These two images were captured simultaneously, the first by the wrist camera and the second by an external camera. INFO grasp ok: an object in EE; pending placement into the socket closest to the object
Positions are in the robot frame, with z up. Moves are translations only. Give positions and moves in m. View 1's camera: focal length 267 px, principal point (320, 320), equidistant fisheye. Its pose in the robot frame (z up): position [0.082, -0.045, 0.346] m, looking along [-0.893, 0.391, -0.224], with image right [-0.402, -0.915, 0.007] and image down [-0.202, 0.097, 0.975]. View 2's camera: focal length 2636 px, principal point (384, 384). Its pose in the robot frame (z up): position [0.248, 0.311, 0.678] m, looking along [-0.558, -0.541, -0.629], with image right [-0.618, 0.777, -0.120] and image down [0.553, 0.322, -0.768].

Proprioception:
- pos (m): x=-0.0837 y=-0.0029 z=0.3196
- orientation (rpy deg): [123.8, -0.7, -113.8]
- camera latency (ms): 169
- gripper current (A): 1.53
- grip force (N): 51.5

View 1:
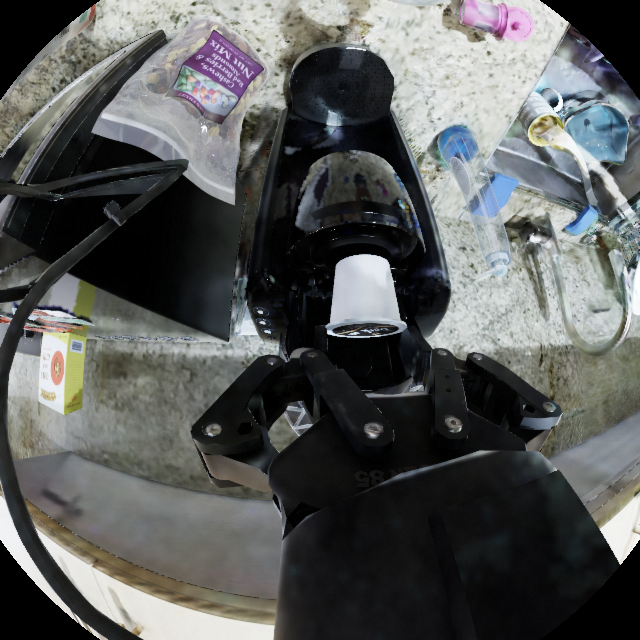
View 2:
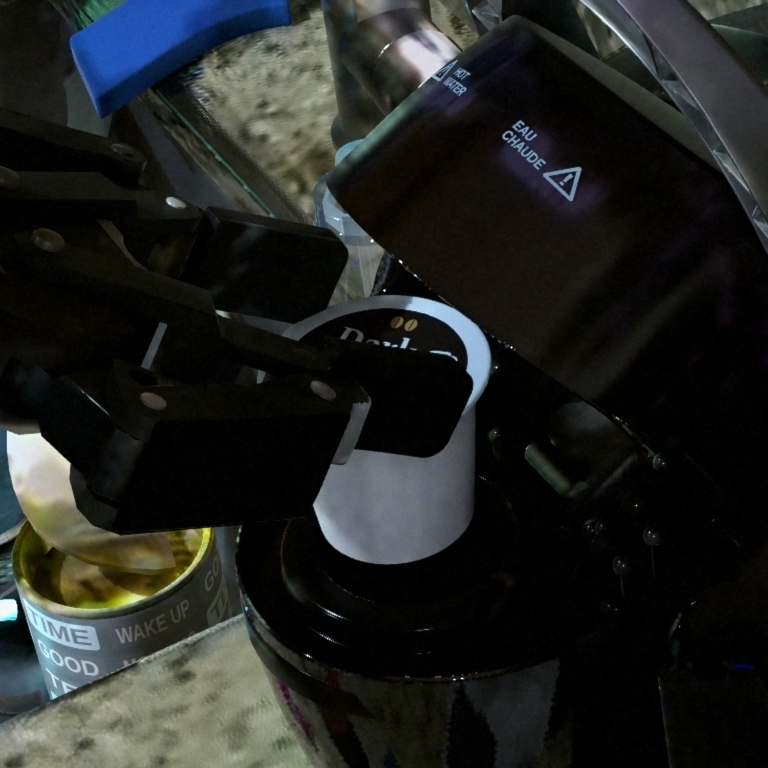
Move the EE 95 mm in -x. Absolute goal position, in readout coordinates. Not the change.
x=-0.1787 y=-0.0029 z=0.3196
